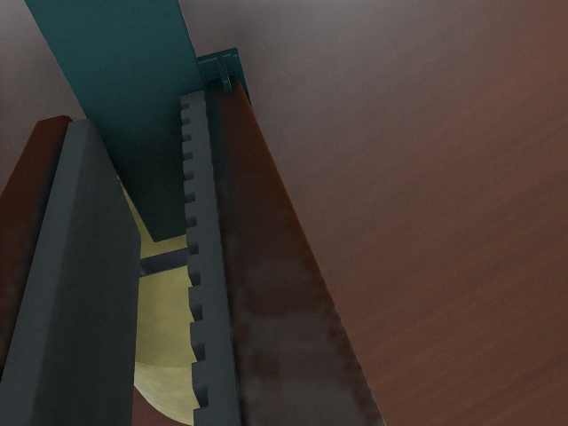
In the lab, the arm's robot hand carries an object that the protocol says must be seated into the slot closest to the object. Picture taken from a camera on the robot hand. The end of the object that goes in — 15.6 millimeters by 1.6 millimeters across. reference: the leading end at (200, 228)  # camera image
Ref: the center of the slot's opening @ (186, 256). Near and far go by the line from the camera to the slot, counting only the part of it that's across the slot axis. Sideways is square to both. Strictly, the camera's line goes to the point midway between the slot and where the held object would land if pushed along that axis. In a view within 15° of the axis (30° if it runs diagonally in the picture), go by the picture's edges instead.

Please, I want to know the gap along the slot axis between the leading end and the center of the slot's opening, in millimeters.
12.5 mm
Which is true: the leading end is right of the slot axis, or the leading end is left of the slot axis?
right
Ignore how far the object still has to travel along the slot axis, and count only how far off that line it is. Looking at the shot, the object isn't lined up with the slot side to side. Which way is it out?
Right
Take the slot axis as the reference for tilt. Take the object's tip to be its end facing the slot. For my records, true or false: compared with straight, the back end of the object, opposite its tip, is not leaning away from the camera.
False
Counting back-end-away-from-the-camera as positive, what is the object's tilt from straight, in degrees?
6 degrees
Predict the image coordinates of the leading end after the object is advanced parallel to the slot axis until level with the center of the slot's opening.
(212, 263)
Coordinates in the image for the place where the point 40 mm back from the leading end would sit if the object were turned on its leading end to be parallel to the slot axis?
(136, 46)
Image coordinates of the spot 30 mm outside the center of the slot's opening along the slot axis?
(145, 156)
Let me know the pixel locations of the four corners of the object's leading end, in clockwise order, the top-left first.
(152, 236), (245, 211), (247, 219), (153, 244)
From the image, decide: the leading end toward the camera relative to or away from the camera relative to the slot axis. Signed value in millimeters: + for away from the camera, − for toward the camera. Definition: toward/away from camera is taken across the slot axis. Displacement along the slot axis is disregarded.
-3.3
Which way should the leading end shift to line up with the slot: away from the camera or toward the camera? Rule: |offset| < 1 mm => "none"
away
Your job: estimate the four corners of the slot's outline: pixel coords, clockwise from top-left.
(138, 260), (231, 237), (235, 252), (140, 276)
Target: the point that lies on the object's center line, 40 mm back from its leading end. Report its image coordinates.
(116, 29)
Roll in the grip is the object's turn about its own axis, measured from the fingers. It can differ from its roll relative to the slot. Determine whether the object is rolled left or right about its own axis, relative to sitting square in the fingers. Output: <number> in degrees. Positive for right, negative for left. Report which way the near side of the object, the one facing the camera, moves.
1
